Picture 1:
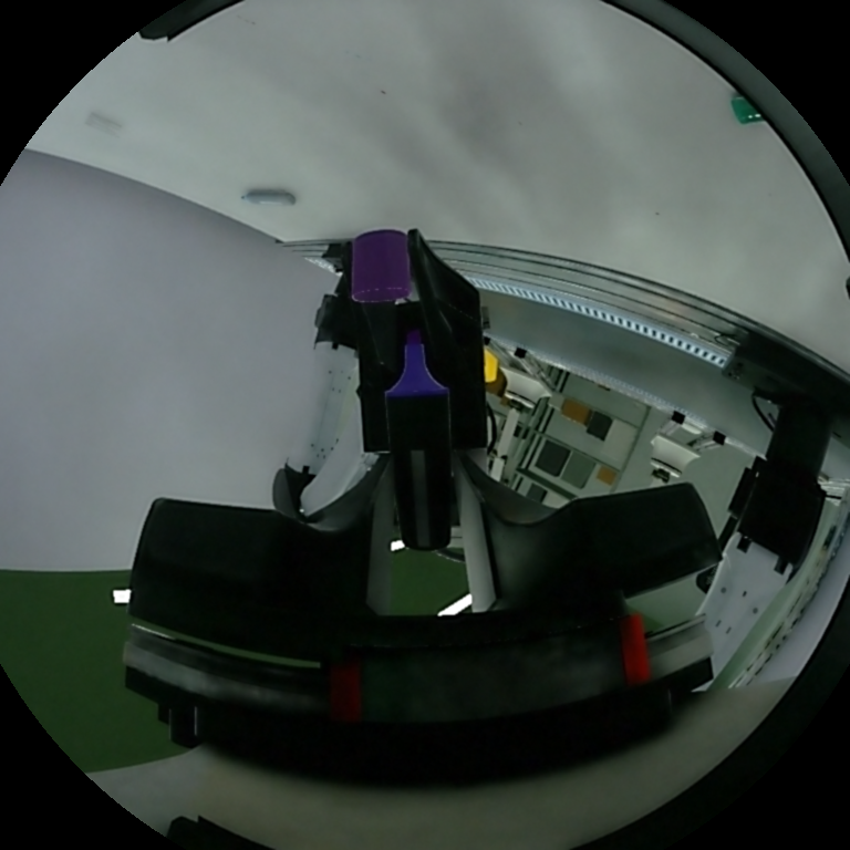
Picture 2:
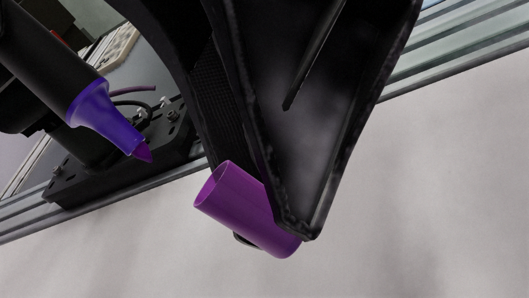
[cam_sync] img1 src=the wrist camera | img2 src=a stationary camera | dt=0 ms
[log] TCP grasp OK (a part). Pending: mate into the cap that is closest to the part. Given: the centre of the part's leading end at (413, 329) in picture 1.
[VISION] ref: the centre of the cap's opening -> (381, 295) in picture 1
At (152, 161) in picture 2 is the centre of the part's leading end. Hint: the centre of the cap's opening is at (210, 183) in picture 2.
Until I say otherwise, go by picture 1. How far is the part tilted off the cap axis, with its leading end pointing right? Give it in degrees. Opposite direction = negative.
-0.8
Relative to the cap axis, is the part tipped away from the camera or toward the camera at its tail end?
away
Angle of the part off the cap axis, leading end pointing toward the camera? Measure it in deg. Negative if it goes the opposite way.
8.3
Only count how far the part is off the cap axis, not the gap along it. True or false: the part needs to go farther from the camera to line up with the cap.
True
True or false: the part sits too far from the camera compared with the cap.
False
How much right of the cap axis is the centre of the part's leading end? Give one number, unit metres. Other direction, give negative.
0.0134
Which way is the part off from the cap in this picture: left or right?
right
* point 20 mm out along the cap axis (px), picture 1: (382, 337)
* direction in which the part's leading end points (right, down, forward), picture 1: [-0.05, -0.98, -0.17]
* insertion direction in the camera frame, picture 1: [-0.05, -1.00, -0.03]
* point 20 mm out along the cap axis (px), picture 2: (153, 146)
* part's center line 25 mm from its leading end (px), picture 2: (92, 107)
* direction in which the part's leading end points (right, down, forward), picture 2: [0.73, 0.67, 0.13]
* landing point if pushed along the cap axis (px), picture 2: (199, 191)
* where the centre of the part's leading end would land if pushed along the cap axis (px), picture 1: (411, 291)
